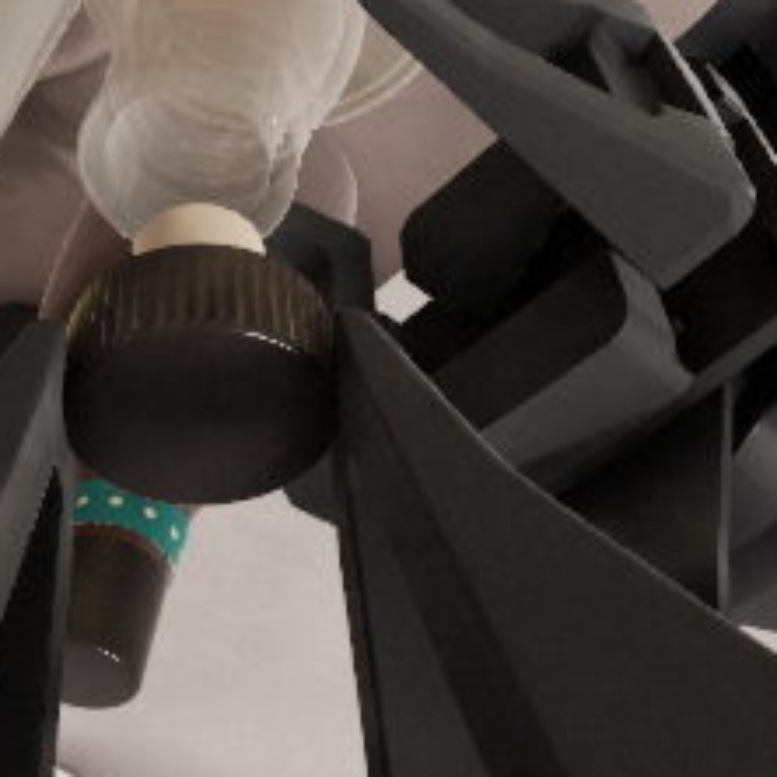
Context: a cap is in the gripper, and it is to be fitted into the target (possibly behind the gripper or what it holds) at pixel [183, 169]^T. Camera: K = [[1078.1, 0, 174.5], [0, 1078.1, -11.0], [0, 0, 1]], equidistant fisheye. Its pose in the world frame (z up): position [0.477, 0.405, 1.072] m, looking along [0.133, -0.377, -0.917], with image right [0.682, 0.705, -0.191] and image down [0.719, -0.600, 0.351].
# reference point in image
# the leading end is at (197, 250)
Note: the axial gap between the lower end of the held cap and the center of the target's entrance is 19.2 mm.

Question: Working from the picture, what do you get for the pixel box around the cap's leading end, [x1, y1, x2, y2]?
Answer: [131, 198, 262, 298]

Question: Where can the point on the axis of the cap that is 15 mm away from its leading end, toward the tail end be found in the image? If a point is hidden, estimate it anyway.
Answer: (199, 340)

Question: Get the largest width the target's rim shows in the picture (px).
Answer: 172 px

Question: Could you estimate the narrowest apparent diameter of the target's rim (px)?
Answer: 145 px

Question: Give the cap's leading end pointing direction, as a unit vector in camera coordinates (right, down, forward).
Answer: [0.00, -0.44, 0.90]

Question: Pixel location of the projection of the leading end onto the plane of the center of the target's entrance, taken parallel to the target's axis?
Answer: (222, 168)

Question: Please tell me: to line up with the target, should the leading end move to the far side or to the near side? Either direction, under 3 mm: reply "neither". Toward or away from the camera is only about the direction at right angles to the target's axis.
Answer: neither

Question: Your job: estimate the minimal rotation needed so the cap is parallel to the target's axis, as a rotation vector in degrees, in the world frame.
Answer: [4, -12, 0]

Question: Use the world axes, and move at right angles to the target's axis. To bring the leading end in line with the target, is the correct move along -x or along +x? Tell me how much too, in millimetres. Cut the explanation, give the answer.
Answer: -x, 3.1 mm

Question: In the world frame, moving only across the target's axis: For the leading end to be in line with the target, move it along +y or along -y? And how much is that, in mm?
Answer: -y, 4.2 mm

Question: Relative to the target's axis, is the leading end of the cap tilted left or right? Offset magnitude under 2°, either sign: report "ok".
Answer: left

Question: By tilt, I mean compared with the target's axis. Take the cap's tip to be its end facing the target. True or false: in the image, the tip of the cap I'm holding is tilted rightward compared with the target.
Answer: False

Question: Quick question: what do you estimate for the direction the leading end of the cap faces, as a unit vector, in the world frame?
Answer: [-0.20, -0.07, -0.98]

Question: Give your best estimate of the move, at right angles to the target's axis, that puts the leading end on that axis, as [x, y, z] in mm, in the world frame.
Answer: [-3.1, -4.2, 0.0]

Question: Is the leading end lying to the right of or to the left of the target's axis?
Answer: right

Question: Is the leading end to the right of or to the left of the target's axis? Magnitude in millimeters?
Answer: right, 4.8 mm

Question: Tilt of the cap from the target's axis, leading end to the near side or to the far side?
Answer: near side
